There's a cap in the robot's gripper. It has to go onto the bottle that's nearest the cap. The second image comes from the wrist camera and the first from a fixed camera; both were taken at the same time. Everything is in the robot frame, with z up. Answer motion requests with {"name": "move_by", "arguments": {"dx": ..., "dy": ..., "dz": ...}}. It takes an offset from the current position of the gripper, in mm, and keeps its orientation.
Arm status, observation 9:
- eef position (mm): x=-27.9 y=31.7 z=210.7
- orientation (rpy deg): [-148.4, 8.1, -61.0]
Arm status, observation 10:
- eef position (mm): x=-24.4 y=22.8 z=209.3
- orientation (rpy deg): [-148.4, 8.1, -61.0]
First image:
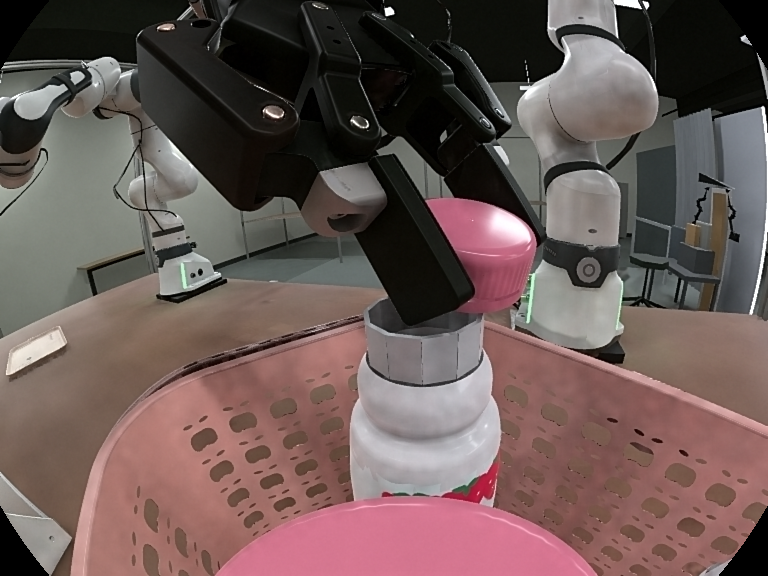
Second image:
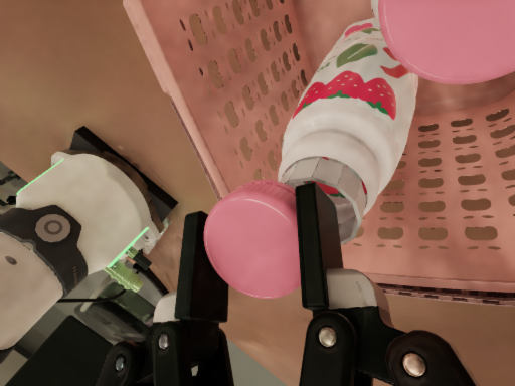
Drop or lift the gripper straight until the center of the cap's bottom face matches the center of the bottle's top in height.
{"name": "move_by", "arguments": {"dx": 0.0, "dy": 0.0, "dz": -8.6}}
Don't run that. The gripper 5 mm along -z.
{"name": "move_by", "arguments": {"dx": 0.0, "dy": 0.0, "dz": -5.0}}
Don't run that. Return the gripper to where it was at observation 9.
{"name": "move_by", "arguments": {"dx": -3.5, "dy": 8.9, "dz": 1.4}}
